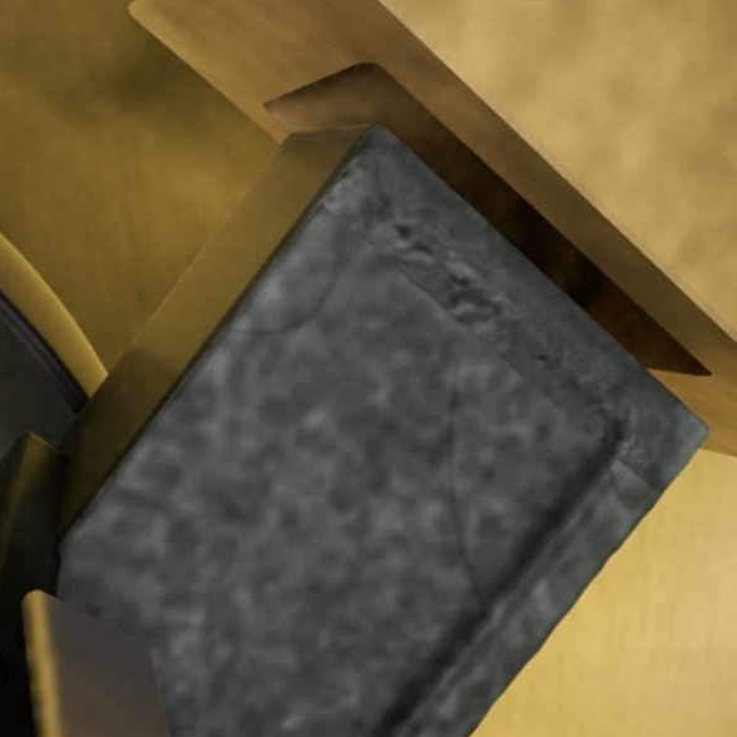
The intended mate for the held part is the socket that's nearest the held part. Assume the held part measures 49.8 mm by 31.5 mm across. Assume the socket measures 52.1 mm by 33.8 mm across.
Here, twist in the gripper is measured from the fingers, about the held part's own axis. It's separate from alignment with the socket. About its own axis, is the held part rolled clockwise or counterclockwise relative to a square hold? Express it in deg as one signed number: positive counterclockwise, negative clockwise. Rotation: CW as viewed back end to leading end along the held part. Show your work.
Across its leading end, its midline runs from [331, 122] to [640, 401]
Square in the fingers, that would run from [332, 122] to [638, 401]
So it's rolled about 1° counterclockwise
Answer: 1
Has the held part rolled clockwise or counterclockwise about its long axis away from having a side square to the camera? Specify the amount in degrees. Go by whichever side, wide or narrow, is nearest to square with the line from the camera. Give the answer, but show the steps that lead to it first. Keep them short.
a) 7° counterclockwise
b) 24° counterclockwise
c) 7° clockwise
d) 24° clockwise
Across its leading end, its midline runs from [331, 122] to [640, 401]
Square to the camera, that would run from [318, 138] to [679, 408]
So it's rolled about 24° clockwise
Answer: d
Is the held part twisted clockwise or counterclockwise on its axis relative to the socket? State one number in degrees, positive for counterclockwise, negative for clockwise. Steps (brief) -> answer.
Across its leading end, its midline runs from [331, 122] to [640, 401]
Matched to the socket, that would run from [332, 122] to [639, 401]
So it's rolled about 0°
Answer: 0
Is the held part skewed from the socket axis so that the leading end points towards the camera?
Yes
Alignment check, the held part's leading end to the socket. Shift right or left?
Left
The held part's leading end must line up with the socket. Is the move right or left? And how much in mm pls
4.2 mm left
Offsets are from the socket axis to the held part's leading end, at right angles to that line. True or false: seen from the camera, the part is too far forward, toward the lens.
True
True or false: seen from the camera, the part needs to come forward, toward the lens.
False
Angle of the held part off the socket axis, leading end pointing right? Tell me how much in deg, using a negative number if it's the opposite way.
3
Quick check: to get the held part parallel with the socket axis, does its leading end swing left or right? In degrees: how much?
3° left
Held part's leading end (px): [496, 272]
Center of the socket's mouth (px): [477, 234]
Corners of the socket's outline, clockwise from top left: [260, 104], [372, 57], [718, 379], [548, 353]
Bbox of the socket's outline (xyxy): [260, 57, 718, 379]
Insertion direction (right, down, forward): [0.57, -0.82, 0.02]
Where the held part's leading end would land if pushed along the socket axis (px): [516, 244]
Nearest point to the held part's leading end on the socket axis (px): [459, 261]
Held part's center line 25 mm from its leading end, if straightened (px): [368, 457]
